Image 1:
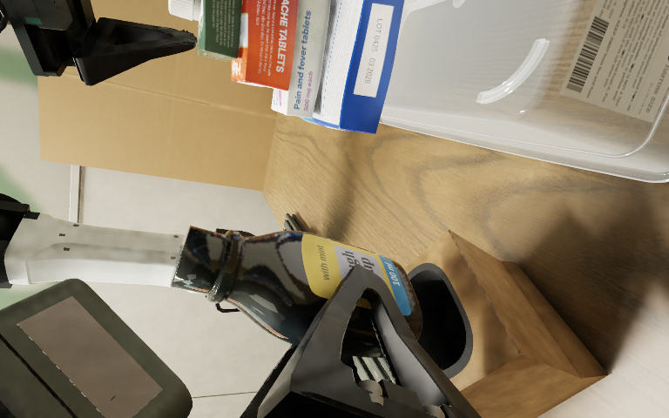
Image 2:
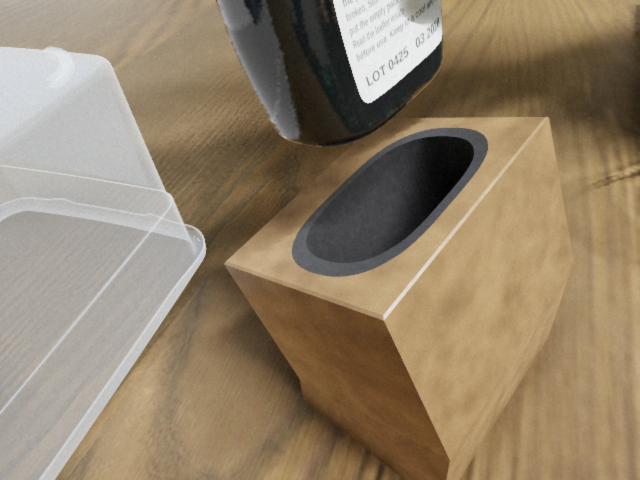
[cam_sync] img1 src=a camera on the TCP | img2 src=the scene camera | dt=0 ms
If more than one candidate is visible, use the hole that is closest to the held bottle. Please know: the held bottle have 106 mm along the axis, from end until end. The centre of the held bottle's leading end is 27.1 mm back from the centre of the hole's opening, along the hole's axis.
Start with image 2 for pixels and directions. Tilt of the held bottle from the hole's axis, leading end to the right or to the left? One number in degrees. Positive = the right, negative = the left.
-6
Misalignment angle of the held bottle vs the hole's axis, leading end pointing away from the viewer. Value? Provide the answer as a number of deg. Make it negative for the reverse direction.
5
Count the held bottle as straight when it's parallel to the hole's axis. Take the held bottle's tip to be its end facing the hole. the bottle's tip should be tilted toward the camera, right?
yes
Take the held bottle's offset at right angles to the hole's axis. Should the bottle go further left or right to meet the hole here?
left
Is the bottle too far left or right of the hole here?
right
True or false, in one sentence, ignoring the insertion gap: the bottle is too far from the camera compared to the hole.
True, it is too far from the camera.
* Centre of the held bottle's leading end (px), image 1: (397, 306)
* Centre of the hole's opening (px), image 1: (430, 316)
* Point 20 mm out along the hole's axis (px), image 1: (404, 306)
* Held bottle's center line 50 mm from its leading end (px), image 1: (310, 286)
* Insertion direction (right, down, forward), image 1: [0.78, 0.41, 0.47]
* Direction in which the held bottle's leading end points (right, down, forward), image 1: [0.86, 0.30, 0.42]
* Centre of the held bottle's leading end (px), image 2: (362, 99)
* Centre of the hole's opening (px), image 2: (390, 192)
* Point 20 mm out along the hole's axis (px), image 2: (366, 130)
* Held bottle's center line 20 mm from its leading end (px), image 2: (343, 20)
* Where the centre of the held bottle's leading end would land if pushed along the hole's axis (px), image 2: (395, 186)
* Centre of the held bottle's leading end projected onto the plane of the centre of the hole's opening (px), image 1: (432, 320)
